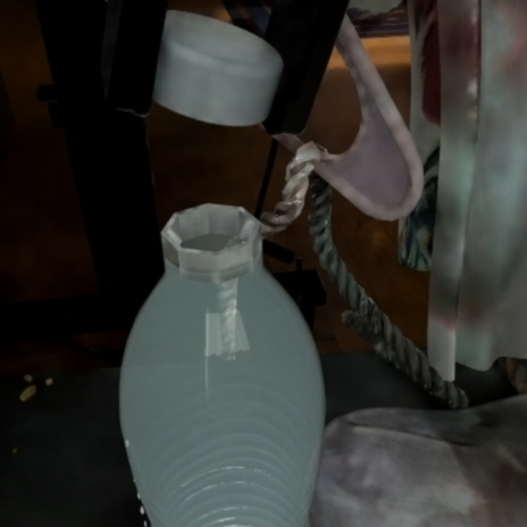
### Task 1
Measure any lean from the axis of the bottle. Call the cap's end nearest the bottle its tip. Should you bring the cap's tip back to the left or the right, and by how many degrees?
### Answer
The right, 17.9°

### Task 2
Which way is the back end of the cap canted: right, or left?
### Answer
It's canted right.

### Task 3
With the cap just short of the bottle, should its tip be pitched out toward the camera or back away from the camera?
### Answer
Out toward the camera
